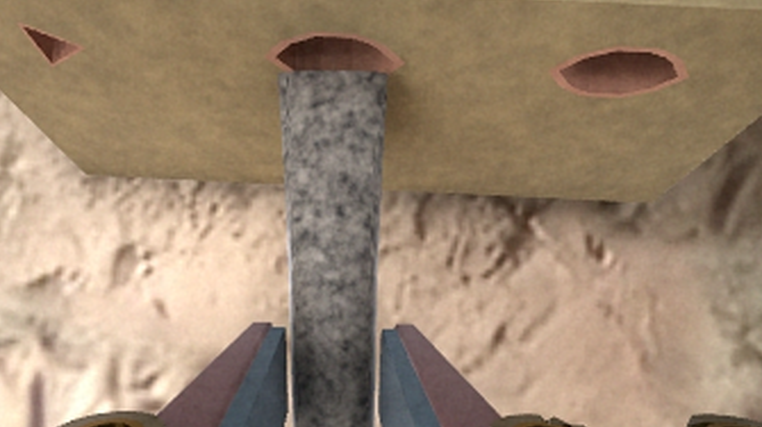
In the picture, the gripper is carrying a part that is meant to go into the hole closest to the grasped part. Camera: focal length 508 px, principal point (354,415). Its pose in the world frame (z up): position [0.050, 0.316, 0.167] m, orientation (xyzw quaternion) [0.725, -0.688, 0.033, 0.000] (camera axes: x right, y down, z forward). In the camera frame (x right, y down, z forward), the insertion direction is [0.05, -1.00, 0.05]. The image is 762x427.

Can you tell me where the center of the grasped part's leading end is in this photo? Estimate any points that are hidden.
(332,73)
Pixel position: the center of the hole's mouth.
(334,59)
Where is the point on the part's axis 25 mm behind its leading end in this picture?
(333,189)
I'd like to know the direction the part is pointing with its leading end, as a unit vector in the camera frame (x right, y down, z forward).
[0.00, -1.00, -0.04]
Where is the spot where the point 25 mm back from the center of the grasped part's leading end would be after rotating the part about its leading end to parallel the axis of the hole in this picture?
(326,185)
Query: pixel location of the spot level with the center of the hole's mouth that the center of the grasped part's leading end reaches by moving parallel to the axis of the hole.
(333,59)
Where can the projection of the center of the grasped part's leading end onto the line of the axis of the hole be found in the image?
(333,73)
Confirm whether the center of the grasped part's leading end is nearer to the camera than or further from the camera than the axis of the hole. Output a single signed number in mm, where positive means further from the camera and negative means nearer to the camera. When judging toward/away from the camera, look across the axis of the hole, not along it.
-0.1
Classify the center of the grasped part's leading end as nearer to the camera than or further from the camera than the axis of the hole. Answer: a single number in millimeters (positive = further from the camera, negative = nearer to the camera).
-0.1
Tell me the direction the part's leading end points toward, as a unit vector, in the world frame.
[0.99, 0.06, 0.08]
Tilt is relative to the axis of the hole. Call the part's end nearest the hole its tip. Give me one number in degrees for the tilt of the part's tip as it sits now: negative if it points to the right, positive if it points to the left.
+3°
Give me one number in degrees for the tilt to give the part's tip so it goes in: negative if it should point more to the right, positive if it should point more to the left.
-3°
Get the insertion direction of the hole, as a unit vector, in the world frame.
[1.00, 0.00, 0.00]
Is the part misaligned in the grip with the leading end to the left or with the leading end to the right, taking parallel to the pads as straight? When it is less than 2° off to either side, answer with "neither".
neither
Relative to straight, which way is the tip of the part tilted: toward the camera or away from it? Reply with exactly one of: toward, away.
toward
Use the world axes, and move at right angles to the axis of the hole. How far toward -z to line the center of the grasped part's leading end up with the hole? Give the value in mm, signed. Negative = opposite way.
0.1
